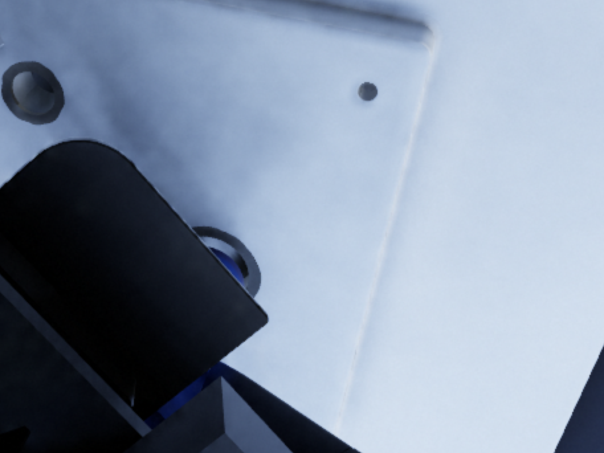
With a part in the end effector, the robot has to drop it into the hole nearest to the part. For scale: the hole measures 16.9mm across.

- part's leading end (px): (206, 279)
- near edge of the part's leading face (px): (219, 248)
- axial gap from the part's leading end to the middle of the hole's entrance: 3.2 mm
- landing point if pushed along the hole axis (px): (209, 270)
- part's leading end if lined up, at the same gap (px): (203, 281)
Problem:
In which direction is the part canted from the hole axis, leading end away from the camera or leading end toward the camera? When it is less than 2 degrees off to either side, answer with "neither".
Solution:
away
